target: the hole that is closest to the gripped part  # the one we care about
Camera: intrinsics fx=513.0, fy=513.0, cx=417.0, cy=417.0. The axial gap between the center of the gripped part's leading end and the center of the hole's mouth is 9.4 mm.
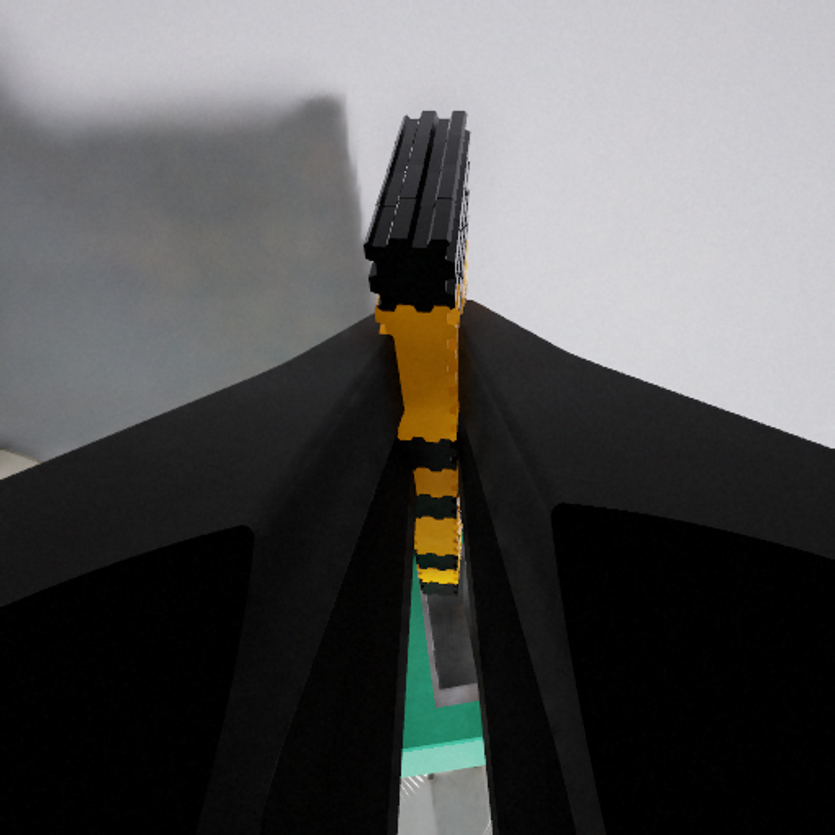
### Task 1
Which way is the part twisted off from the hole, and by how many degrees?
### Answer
Clockwise, 14°
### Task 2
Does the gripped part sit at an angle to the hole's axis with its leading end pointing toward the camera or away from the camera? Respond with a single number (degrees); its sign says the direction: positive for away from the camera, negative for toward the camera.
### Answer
+1
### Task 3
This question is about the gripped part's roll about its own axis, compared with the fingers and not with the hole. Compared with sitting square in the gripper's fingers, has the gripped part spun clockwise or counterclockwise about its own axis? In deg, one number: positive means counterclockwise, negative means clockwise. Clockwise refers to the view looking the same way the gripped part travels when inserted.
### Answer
-6
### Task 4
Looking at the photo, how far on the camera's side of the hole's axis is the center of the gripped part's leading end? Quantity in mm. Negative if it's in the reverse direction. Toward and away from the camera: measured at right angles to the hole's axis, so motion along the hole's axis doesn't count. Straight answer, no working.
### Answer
-12.6
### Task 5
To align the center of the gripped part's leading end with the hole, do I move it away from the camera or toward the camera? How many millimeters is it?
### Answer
12.6 mm toward
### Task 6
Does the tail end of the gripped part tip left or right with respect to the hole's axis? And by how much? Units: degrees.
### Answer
1° right
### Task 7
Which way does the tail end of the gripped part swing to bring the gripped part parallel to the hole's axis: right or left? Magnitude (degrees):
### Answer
1° left
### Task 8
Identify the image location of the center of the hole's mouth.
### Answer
(452, 617)
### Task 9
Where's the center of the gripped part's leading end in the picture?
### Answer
(445, 540)
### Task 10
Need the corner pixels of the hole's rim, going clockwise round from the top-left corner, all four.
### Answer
(421, 561), (463, 555), (488, 682), (438, 689)
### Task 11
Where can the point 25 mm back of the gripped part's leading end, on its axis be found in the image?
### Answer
(442, 476)
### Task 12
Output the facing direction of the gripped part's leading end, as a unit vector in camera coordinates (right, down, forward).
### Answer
[0.06, 0.62, 0.78]
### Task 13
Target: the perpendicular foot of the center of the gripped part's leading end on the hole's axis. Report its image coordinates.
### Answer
(451, 601)
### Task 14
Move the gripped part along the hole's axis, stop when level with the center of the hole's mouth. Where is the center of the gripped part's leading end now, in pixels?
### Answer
(446, 559)
